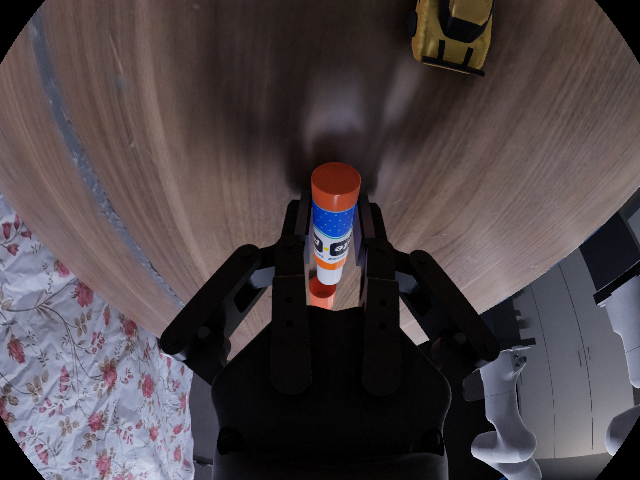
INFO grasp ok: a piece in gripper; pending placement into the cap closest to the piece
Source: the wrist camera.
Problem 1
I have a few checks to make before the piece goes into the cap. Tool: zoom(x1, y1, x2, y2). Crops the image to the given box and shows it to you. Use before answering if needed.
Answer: zoom(280, 210, 380, 310)
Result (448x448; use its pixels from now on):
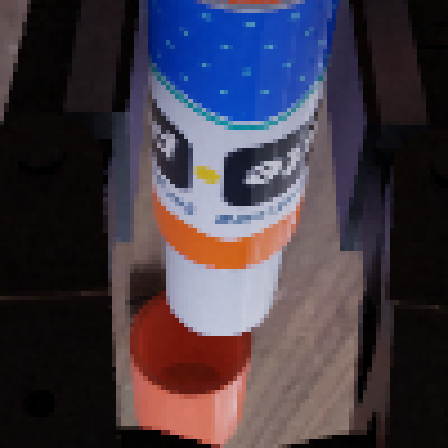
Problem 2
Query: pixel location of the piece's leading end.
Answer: (220, 286)
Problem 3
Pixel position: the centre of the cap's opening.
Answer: (190, 339)
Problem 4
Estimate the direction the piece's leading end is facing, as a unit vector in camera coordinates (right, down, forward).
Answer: [0.00, 0.54, 0.84]
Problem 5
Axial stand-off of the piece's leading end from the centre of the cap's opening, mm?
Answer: 19.4 mm
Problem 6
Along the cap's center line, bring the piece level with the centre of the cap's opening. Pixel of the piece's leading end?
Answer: (217, 331)
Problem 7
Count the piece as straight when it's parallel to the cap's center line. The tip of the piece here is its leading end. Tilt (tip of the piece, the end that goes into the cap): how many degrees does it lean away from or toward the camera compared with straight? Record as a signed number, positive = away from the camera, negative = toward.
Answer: 3°
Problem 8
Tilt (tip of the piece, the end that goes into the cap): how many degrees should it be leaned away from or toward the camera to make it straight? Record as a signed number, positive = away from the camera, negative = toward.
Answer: -3°
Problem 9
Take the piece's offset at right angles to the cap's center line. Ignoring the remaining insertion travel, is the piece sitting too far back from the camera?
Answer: Yes.
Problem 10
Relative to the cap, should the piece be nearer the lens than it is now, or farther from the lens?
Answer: Nearer
